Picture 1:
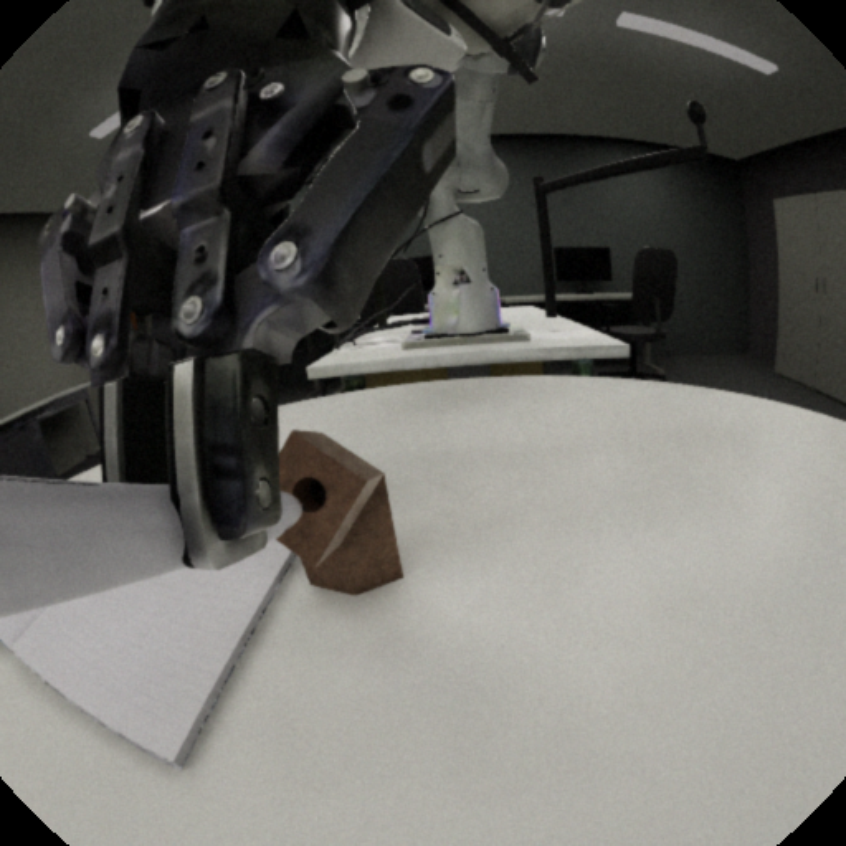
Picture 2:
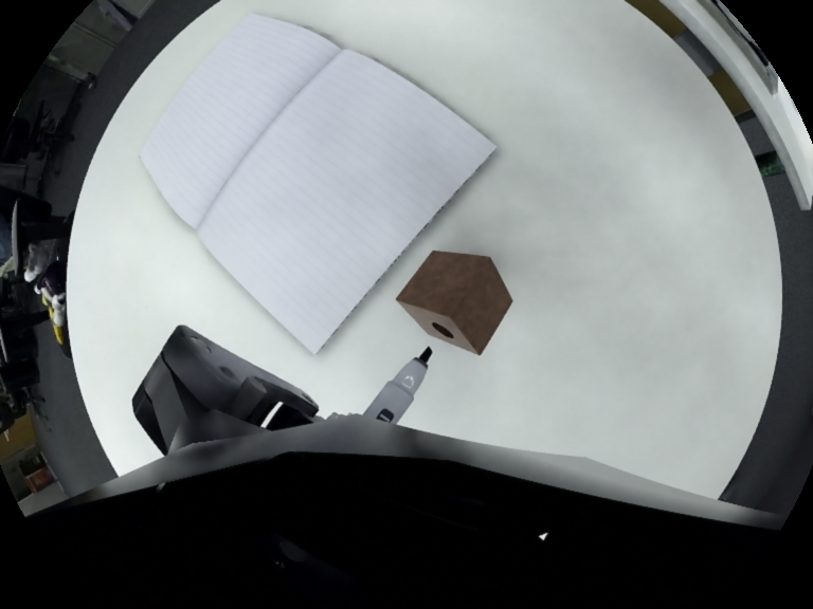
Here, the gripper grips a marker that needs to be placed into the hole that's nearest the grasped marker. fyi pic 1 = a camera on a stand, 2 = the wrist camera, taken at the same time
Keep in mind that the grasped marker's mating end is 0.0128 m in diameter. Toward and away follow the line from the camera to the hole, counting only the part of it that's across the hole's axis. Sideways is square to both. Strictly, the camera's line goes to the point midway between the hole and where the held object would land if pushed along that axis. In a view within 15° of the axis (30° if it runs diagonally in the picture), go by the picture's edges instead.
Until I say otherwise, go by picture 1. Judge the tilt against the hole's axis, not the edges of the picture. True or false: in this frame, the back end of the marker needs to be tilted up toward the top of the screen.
False
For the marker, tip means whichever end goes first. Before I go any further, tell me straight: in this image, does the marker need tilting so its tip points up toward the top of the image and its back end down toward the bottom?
Yes
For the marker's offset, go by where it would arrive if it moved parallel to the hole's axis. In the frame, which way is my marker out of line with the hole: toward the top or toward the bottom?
bottom
